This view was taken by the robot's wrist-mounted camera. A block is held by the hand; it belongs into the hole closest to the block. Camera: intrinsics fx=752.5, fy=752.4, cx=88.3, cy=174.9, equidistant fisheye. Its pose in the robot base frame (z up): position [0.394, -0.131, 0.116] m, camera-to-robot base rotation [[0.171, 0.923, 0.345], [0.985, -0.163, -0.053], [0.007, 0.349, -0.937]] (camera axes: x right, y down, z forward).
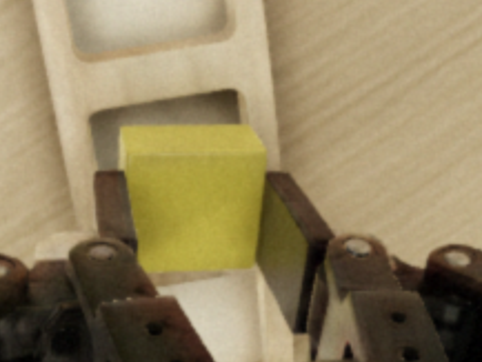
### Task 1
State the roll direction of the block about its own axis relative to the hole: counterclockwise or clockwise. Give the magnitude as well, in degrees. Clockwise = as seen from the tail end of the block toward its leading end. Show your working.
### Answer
Across its leading end, its midline runs from [118, 184] to [245, 182]
Matched to the hole, that would run from [118, 194] to [245, 172]
So it's rolled about 10° clockwise
So: Clockwise, 10 degrees
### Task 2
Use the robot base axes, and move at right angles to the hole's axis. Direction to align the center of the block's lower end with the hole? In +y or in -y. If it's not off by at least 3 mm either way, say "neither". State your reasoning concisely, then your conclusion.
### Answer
Move right ≈ -0.9 mm, along [-0.17, 0.98, 0.00]
Move away from the camera ≈ -1.0 mm, along [0.98, 0.17, 0.00]
y: -0.9 × 0.98 + -1.0 × 0.17 = -1.1 mm
So: neither
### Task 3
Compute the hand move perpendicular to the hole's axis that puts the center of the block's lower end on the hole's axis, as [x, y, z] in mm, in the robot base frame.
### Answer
[-0.8, -1.0, 0.0]
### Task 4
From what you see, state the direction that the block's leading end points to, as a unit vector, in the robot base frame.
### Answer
[-0.07, -0.03, -1.00]
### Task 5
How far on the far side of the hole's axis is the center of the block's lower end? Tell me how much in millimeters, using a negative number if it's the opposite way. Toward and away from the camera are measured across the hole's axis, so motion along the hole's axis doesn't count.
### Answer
1.0
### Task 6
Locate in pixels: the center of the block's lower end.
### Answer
[182, 183]
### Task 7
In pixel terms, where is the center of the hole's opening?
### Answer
[175, 174]
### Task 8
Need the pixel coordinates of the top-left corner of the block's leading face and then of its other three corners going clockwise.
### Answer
[119, 124], [250, 123], [239, 237], [116, 240]
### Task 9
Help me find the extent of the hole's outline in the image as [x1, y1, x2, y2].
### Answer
[84, 86, 259, 255]
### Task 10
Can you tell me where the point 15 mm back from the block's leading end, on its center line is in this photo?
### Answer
[193, 210]
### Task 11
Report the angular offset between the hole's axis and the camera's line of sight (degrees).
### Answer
21 degrees
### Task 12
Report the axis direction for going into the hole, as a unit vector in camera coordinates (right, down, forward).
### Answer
[-0.01, -0.35, 0.94]
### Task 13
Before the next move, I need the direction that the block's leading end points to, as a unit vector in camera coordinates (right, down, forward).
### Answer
[-0.05, -0.41, 0.91]
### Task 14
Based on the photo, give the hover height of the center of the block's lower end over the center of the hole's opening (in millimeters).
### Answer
4.9 mm
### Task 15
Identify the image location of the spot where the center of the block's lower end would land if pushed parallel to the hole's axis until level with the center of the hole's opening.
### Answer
[180, 176]
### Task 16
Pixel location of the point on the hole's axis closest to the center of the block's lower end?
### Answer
[178, 181]
